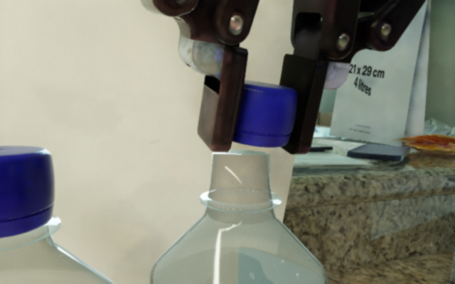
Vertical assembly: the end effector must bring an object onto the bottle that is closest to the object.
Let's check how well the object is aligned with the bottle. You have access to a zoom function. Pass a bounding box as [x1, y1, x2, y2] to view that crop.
[160, 50, 320, 210]
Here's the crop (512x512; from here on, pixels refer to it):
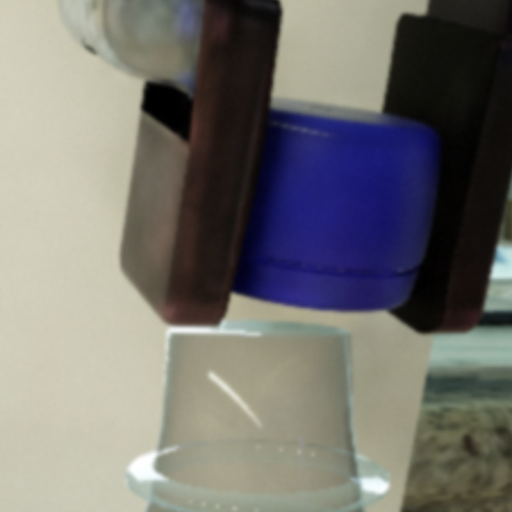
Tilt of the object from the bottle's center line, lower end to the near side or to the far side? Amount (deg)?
8 deg to the far side
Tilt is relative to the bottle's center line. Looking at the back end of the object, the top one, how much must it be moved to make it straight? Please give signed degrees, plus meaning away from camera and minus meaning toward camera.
+8°
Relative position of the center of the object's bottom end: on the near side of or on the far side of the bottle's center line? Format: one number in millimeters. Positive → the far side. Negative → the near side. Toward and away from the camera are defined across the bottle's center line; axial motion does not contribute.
2.2
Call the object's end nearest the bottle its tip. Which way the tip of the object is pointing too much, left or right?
It points too much to the left.
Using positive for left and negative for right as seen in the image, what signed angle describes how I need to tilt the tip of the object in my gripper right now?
-7°
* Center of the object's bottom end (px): [296, 281]
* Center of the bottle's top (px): [259, 330]
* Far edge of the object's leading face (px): [297, 259]
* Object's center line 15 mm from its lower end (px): [315, 164]
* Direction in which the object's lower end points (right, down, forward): [-0.14, 0.96, 0.24]
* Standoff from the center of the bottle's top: 6.1 mm
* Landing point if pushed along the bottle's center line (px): [295, 329]
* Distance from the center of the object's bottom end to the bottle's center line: 4.9 mm
